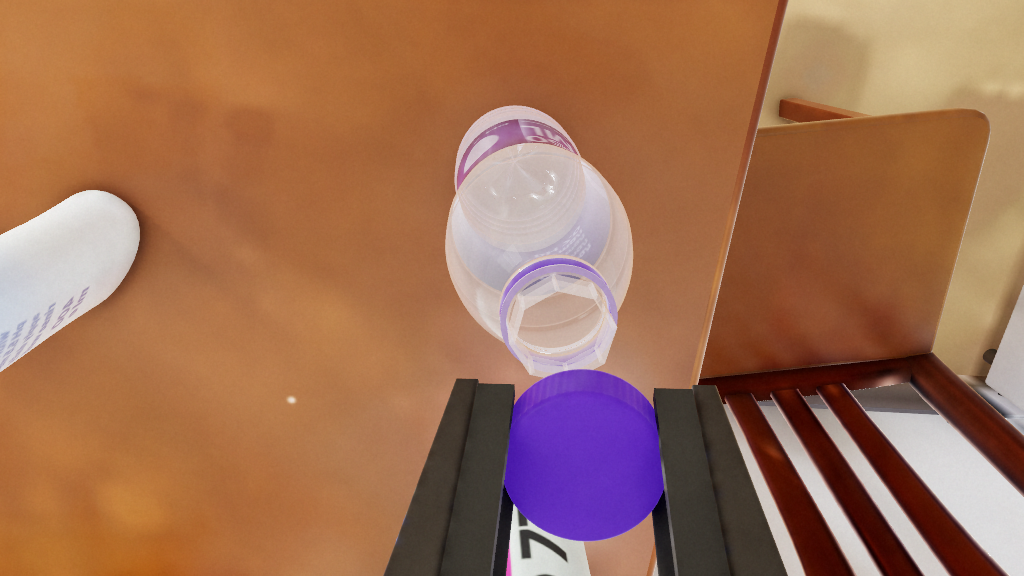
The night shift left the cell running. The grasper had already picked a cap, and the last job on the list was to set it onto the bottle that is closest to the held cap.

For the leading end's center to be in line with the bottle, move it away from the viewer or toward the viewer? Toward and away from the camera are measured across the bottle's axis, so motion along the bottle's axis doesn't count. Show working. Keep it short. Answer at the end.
Leading end at x=582, y=442, bottle at x=563, y=335
Gap along the axis ≈ 34.1 mm
Pushed straight on, it lands at x=562, y=363
Its miss has a component of 26.2 px away from the viewer
Scale that way ≈ 3.48 px/mm
Offset = 26.2 / 3.48 = 7.5 mm
Answer: toward

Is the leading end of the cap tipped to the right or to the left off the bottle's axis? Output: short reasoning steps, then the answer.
Leading end at x=582, y=442
10 mm back along its center line: x=583, y=466
If it were straight, that would be at x=590, y=473
The difference has a component of 5.8 px to the left
At about 5.18 px/mm, that's 5.8 / 5.18 = 1.1 mm
Its back end leans asin(1.1 / 10) = 6° that way, so its leading end points to the right
Answer: right

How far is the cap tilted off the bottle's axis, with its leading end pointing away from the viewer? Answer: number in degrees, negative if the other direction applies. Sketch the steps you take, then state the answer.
Leading end at x=582, y=442
10 mm back along its center line: x=583, y=466
If it were straight, that would be at x=590, y=473
The difference has a component of 7.3 px toward the viewer
At about 4.21 px/mm, that's 7.3 / 4.21 = 1.7 mm
Its back end leans asin(1.7 / 10) = 10° that way, so its leading end points away from the viewer
Answer: 10

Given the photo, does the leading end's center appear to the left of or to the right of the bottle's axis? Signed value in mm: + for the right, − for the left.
-2.0

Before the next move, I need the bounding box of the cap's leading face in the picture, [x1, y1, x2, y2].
[504, 368, 663, 512]

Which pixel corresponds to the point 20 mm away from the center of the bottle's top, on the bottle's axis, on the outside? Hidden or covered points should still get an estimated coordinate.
x=574, y=375

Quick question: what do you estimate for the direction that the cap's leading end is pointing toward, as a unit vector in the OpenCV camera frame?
[0.10, -0.24, 0.96]
